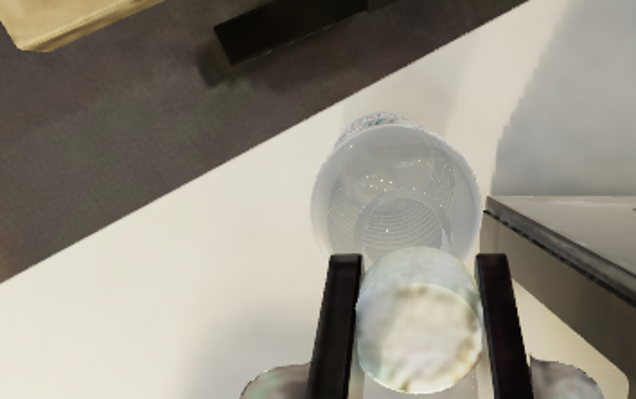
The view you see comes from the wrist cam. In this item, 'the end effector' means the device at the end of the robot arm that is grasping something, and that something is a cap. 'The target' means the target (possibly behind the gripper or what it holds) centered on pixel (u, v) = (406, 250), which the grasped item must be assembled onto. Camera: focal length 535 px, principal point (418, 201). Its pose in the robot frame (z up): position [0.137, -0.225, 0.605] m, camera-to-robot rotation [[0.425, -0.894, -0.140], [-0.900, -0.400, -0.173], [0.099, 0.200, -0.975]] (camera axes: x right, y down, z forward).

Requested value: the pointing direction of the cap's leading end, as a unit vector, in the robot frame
[0.13, -0.03, -0.99]
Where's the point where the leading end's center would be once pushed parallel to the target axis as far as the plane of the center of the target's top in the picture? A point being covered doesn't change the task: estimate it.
(406, 257)
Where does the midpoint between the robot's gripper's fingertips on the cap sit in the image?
(418, 283)
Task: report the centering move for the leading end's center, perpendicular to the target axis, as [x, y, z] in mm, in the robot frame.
[1.8, 0.9, 0.0]
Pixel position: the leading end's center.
(418, 304)
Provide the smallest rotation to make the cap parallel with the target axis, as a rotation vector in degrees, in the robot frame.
[2, 8, 0]
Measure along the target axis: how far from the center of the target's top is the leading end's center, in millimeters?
34 mm
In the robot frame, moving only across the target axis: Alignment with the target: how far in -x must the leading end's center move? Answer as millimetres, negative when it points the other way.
-2
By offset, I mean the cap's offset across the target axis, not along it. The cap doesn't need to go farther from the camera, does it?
No, it doesn't.
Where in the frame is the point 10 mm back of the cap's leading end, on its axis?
(418, 328)
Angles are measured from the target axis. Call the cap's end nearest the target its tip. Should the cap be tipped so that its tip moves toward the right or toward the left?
Its tip should move toward the left.
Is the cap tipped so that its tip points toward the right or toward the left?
Its tip points toward the right.
